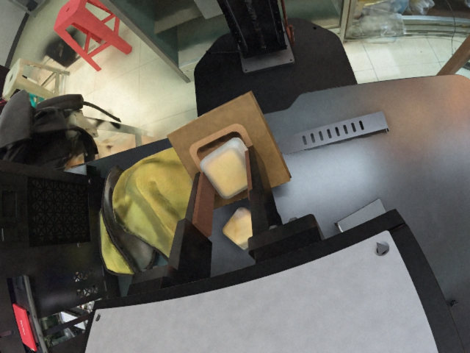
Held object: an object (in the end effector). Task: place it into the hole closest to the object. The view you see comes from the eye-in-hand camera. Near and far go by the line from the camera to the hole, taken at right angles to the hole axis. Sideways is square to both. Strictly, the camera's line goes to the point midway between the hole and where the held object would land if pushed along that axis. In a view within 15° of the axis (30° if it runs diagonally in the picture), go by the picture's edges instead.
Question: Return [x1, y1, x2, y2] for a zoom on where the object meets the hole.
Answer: [170, 110, 290, 230]
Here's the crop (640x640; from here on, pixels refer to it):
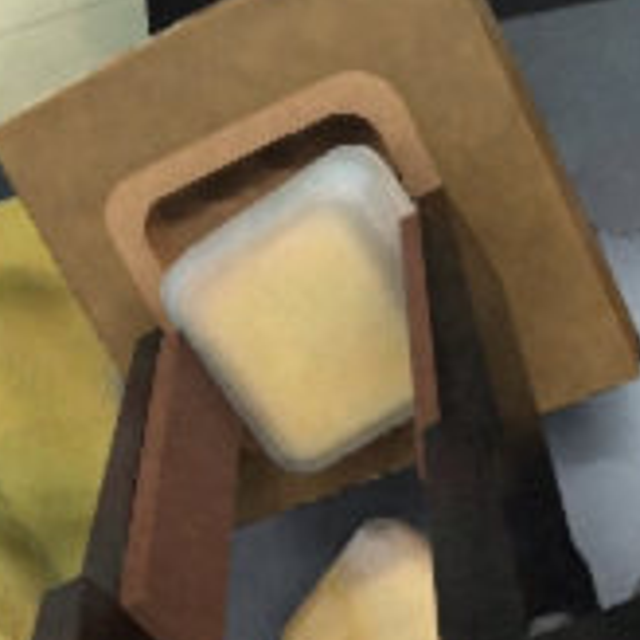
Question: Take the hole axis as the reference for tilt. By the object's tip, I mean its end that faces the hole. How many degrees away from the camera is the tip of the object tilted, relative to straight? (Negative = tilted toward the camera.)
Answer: 4°
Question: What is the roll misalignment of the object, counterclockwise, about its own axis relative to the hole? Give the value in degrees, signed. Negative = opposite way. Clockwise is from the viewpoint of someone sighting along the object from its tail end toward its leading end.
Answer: 9
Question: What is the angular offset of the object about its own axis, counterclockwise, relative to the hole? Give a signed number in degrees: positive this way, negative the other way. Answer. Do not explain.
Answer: 9
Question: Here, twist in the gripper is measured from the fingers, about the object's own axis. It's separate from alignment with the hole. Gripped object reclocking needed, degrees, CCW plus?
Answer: -6°
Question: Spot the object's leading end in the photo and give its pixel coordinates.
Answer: (333, 300)
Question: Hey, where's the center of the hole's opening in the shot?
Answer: (305, 274)
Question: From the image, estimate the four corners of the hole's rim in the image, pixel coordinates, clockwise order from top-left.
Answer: (129, 210), (363, 99), (483, 340), (254, 431)
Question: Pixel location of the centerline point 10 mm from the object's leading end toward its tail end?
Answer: (320, 324)
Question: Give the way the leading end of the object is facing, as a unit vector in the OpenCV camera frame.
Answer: [0.16, -0.35, 0.92]
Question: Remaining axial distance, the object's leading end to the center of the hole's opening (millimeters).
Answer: 5.4 mm
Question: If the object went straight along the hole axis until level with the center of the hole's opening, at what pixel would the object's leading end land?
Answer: (339, 285)
